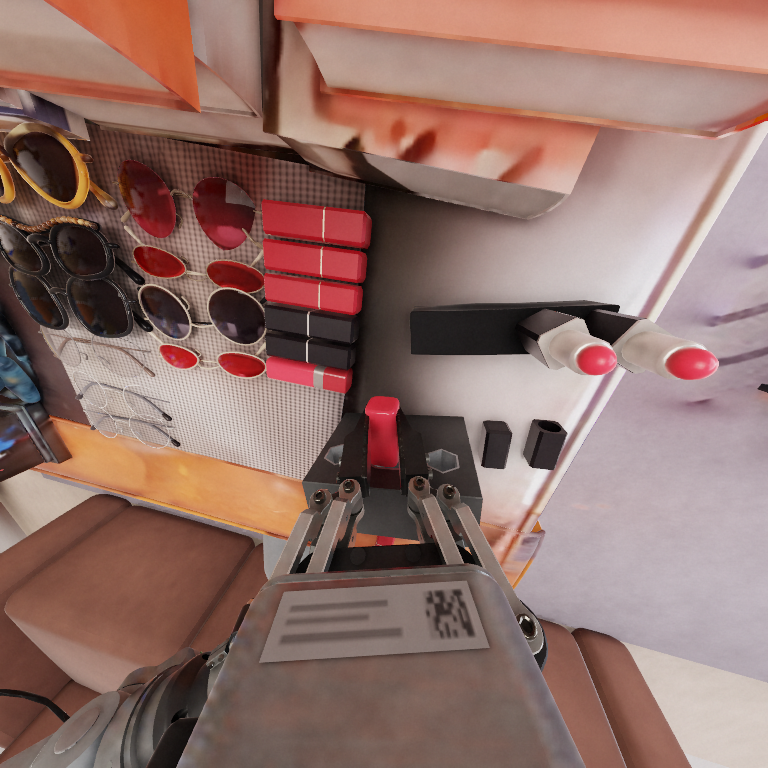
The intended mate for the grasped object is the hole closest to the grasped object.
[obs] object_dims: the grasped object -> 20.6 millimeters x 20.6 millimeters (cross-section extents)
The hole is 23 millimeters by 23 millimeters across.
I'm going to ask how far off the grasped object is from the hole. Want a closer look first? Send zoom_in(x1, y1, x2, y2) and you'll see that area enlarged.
zoom_in(310, 380, 440, 510)
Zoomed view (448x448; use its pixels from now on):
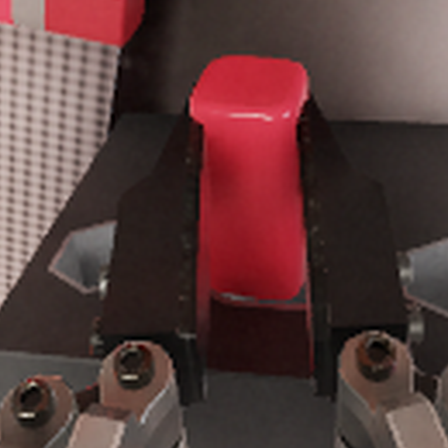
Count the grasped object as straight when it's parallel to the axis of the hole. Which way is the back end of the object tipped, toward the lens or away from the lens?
Toward the lens
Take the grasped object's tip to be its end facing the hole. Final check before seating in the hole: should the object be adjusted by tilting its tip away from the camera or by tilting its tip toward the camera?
It should be adjusted by tilting its tip 4° toward the camera.
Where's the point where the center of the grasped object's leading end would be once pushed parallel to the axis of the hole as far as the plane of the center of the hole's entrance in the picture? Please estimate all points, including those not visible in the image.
[260, 265]
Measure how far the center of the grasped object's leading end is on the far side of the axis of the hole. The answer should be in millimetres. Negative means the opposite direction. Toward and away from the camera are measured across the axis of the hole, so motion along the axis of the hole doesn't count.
0.0
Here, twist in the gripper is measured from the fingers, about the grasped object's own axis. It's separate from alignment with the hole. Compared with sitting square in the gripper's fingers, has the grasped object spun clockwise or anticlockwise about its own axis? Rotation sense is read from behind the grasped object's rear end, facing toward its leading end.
Clockwise
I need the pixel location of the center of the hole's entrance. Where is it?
[273, 264]
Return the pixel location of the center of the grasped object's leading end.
[260, 261]
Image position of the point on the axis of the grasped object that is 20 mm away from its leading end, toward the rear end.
[255, 188]
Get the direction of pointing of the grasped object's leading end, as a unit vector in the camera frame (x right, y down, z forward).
[0.05, 0.89, 0.46]
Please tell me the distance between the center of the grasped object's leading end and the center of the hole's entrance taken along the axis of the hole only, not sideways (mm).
1.1
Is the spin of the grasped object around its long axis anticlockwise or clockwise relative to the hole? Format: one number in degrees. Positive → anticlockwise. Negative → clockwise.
-4
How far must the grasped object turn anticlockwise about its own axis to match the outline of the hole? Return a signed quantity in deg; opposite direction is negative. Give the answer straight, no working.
4
